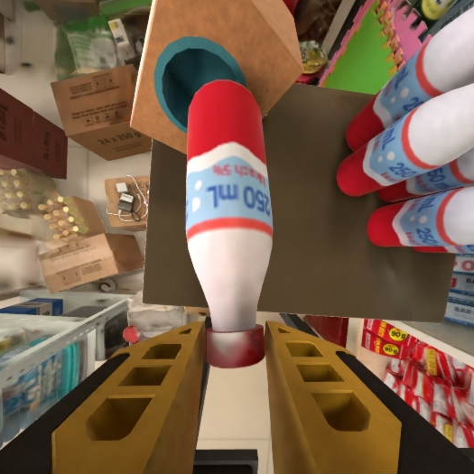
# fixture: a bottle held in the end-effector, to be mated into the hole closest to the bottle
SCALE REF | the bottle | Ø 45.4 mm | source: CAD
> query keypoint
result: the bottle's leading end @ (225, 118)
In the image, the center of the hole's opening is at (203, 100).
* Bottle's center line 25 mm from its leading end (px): (226, 150)
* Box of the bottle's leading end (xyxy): [189, 77, 259, 146]
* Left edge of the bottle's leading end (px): (189, 115)
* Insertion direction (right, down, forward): [-0.05, -0.96, 0.27]
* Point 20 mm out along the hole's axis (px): (203, 125)
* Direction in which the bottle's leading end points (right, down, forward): [-0.06, -0.97, 0.25]
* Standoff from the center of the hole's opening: 7.8 mm
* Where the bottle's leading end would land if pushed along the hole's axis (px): (224, 109)

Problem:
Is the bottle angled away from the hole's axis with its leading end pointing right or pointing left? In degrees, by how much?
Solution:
Left, 1°

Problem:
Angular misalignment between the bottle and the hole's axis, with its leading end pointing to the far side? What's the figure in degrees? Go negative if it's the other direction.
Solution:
-1

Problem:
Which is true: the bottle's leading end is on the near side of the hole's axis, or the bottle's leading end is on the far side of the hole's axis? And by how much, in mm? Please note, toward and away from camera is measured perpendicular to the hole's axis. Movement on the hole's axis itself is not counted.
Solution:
Far side, 3.8 mm

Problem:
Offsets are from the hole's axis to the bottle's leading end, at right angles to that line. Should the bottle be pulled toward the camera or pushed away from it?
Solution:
pulled

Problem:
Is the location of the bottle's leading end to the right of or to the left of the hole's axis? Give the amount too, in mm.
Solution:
Right, 13.5 mm
